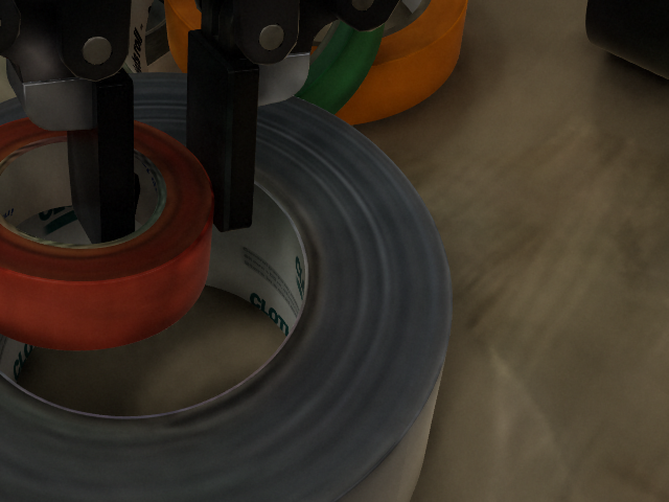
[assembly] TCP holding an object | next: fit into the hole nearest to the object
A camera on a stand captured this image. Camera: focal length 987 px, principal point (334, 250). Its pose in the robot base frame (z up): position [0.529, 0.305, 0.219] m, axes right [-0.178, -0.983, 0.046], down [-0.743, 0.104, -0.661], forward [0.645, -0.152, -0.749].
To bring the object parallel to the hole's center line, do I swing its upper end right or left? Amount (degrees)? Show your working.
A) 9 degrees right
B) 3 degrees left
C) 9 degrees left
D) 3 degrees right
Lower end at (81, 255)
10 mm back along its center line: (81, 220)
If it were straight, that would be at (73, 223)
The difference has a component of 7.5 px right
At about 5.04 px/mm, that's 7.5 / 5.04 = 1.5 mm
Its upper end leans asin(1.5 / 10) = 9° that way, so its lower end points left
Final answer: C
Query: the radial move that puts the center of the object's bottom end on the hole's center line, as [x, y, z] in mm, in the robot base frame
[3.5, -11.3, 0.0]
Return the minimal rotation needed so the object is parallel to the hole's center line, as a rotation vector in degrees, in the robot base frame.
[-8, -4, 0]
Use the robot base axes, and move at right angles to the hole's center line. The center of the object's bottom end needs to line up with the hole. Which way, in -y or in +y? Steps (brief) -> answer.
Move right ≈ 11.6 mm, along [0.11, -0.99, 0.00]
Move away from the camera ≈ 2.3 mm, along [0.99, 0.11, 0.00]
y: 11.6 × -0.99 + 2.3 × 0.11 = -11.2 mm
Final answer: -y
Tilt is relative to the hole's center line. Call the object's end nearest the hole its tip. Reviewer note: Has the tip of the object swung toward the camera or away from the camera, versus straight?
The tip has swung 4° toward the camera.
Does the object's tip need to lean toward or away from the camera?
It needs to lean away from the camera.
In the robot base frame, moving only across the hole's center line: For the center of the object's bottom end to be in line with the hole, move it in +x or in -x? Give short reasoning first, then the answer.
Move right ≈ 11.6 mm, along [0.11, -0.99, 0.00]
Move away from the camera ≈ 2.3 mm, along [0.99, 0.11, 0.00]
x: 11.6 × 0.11 + 2.3 × 0.99 = 3.6 mm
Final answer: +x
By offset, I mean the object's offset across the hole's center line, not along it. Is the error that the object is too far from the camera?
No
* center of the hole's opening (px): (139, 270)
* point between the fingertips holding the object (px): (166, 216)
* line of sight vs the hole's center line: 41 degrees
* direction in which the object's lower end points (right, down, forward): [-0.17, 0.72, 0.67]
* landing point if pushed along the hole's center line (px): (88, 287)
